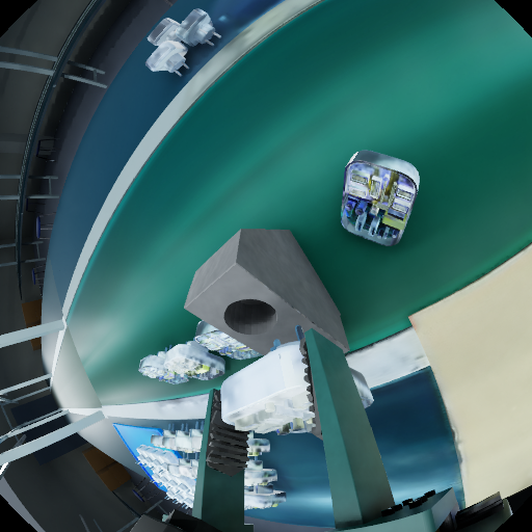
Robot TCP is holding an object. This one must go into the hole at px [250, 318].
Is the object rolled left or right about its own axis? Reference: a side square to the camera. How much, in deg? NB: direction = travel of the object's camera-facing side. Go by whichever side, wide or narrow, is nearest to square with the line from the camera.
Left, 32°
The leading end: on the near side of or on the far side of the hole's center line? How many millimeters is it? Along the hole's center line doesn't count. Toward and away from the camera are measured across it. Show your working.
Leading end at [286, 333], hole at [250, 318]
Gap along the axis ≈ 18.5 mm
Pushed straight in, it lands at [284, 313]
Its miss has a component of 4.3 px to the near side
Scale that way ≈ 0.91 px/mm
Offset = 4.3 / 0.91 = 4.7 mm
Answer: Near side, 4.7 mm
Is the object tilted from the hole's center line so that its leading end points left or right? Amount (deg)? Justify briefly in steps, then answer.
Leading end at [286, 333]
50 mm back along its center line: [303, 401]
If it were straight, that would be at [293, 402]
The difference has a component of 10.1 px right
At about 1.81 px/mm, that's 10.1 / 1.81 = 5.6 mm
Its back end leans asin(5.6 / 50) = 6° that way, so its leading end points left
Answer: Left, 6°
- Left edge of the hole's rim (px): [223, 318]
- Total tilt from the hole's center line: 6°
